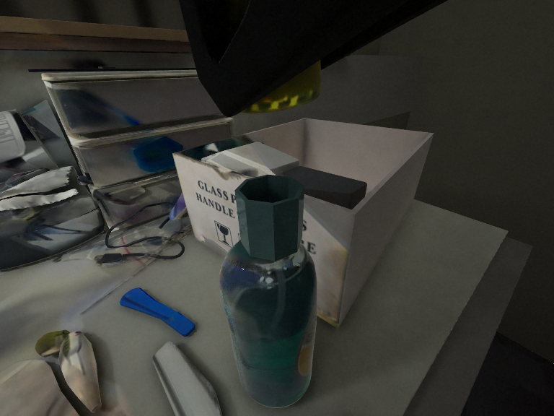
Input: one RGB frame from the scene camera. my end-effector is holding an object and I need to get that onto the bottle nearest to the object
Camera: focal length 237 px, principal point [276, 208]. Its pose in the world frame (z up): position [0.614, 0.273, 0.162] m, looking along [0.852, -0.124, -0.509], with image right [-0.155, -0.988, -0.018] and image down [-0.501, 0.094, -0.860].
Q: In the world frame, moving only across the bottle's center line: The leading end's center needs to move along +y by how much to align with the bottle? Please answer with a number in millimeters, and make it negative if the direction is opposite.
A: 2.8
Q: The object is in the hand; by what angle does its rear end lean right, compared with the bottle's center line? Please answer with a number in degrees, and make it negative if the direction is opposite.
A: -7
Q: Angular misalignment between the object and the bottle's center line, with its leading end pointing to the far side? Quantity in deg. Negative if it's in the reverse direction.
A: 5
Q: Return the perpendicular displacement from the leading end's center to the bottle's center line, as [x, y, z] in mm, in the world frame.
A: [-6.6, 2.8, 0.0]
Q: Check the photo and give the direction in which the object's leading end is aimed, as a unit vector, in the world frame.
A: [0.07, -0.13, -0.99]
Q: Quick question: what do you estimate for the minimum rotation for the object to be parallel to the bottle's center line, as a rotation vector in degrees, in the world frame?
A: [7, 4, 0]
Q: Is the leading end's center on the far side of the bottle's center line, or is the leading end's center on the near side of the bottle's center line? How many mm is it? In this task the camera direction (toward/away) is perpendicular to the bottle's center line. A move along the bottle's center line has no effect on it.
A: 6.9 mm to the far side
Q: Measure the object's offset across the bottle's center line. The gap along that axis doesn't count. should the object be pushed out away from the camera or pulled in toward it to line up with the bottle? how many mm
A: pulled in toward the camera, 6.9 mm
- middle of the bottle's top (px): [270, 187]
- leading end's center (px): [273, 100]
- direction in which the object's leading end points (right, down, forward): [0.13, 0.81, 0.58]
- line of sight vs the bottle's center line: 64°
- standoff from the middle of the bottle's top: 26.3 mm
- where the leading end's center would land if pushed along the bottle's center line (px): [275, 179]
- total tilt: 8°
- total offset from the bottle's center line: 7.2 mm
